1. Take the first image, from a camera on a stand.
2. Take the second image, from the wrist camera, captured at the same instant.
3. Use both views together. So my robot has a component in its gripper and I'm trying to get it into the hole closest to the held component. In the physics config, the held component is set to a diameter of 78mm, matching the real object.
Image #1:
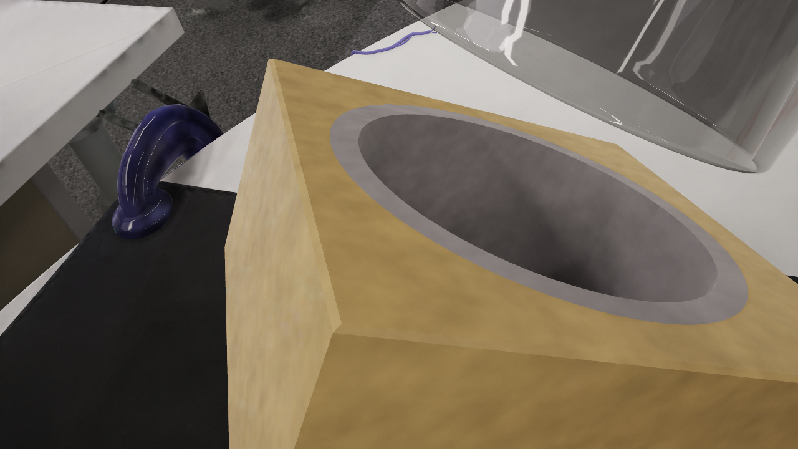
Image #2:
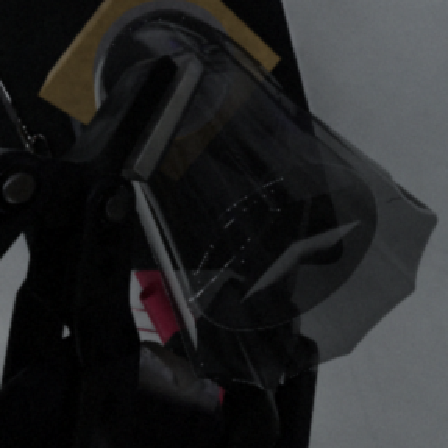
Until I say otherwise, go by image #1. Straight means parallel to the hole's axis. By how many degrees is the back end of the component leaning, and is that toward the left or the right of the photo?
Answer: 5°, toward the right.

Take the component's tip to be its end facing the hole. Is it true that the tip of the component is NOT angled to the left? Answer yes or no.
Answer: no

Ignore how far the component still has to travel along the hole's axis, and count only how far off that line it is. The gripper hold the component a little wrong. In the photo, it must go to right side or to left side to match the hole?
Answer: Right side

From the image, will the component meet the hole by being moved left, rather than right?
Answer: No

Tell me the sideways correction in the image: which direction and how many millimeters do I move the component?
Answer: Right, 3 mm

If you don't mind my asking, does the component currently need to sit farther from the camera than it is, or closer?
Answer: farther
